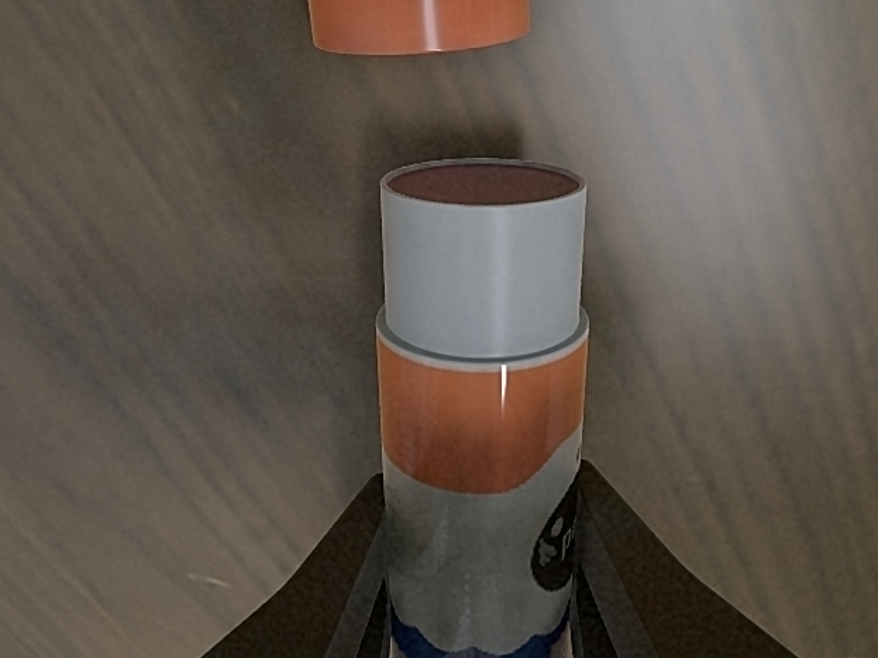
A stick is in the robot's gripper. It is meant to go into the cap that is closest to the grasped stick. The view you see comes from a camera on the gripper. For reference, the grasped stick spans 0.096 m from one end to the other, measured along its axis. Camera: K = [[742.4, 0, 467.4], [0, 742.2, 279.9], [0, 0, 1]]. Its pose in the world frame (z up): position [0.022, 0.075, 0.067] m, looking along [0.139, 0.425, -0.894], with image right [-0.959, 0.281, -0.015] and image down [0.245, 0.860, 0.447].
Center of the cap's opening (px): (422, 35)
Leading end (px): (483, 178)
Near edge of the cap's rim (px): (419, 52)
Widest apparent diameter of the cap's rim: 201 px
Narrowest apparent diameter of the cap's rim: 30 px
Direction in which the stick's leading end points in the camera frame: [0.00, -0.93, -0.36]
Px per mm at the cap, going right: 7.9
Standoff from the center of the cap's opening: 0.0146 m
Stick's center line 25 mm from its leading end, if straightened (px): (491, 357)
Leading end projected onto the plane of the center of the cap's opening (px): (477, 52)
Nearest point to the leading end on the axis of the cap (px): (430, 146)
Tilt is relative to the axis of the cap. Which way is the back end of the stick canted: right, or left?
It's canted left.
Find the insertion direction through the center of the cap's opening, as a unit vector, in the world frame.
[-0.23, -0.97, 0.00]
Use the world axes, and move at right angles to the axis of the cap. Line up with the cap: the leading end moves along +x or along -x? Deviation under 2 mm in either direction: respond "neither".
+x
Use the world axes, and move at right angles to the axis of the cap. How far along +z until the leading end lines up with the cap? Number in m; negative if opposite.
-0.0143
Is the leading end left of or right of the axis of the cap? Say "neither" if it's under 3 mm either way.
Right
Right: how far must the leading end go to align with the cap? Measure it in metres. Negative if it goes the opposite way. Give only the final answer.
-0.0064
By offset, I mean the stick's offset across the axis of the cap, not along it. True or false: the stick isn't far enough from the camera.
True
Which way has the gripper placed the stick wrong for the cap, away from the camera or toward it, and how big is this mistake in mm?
Toward the camera, 14.6 mm.
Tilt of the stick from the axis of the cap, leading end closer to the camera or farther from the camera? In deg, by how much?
6° farther
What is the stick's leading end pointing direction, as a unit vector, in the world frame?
[-0.28, -0.96, -0.10]
